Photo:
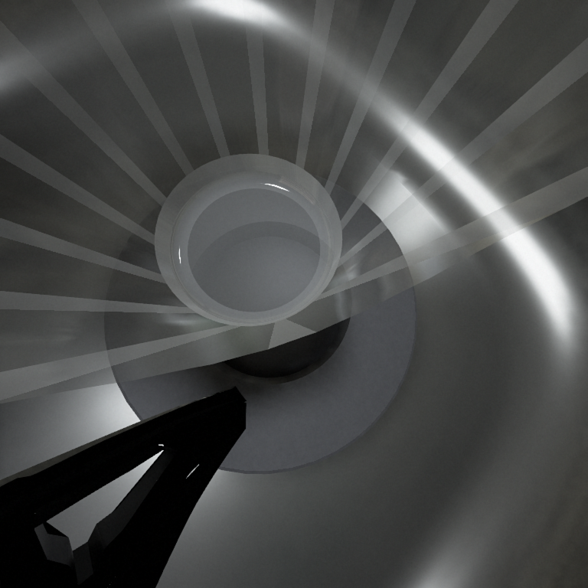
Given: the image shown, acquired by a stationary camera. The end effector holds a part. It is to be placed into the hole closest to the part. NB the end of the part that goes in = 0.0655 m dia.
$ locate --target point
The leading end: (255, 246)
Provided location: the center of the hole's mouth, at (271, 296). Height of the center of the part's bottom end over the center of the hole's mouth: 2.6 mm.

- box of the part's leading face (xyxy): [178, 181, 328, 320]
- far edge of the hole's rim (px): (259, 221)
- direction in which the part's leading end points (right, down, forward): [-0.05, 0.19, 0.98]
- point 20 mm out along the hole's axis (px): (270, 283)
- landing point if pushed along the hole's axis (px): (255, 249)
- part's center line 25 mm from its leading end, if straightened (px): (247, 209)
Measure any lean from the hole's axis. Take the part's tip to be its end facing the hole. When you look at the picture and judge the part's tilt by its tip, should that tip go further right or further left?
The tip should go further left.
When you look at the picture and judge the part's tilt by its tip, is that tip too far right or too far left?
The tip is too far right.
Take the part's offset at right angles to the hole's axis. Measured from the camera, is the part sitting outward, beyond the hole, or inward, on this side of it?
Outward
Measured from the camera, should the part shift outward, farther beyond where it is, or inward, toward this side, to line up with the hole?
Inward
